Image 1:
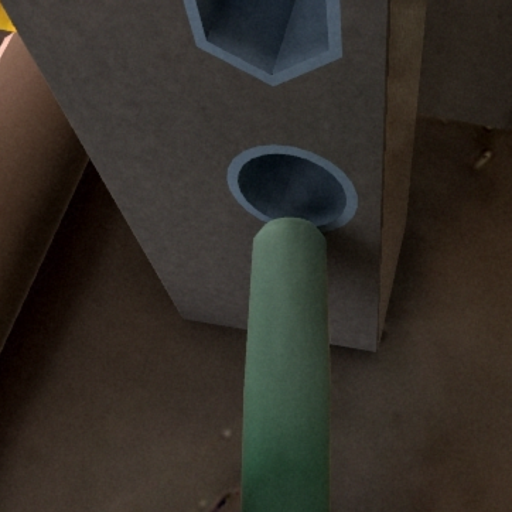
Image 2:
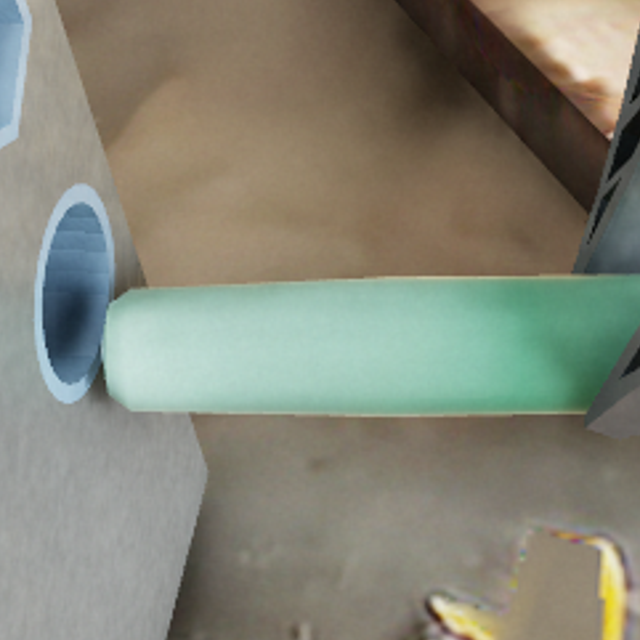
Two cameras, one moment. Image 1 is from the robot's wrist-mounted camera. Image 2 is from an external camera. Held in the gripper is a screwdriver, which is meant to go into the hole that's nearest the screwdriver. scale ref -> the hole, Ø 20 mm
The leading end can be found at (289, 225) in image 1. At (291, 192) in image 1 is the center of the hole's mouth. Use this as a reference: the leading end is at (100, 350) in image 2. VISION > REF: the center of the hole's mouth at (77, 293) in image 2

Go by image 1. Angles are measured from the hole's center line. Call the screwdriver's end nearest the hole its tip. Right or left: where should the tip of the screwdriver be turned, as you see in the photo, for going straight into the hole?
right
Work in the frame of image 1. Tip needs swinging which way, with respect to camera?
Away from the camera.
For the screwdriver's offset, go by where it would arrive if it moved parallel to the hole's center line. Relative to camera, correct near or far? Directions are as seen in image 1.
Near
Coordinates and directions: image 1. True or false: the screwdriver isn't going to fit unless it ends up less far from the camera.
True
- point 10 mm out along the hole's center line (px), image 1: (278, 240)
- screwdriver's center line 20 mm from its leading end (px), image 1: (288, 324)
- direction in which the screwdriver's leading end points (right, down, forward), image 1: [0.02, -0.98, 0.18]
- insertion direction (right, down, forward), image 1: [0.25, -0.92, 0.29]
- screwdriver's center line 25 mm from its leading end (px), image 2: (319, 349)
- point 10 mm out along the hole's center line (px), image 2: (164, 299)
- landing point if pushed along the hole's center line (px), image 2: (93, 349)
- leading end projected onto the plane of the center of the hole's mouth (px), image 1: (291, 221)
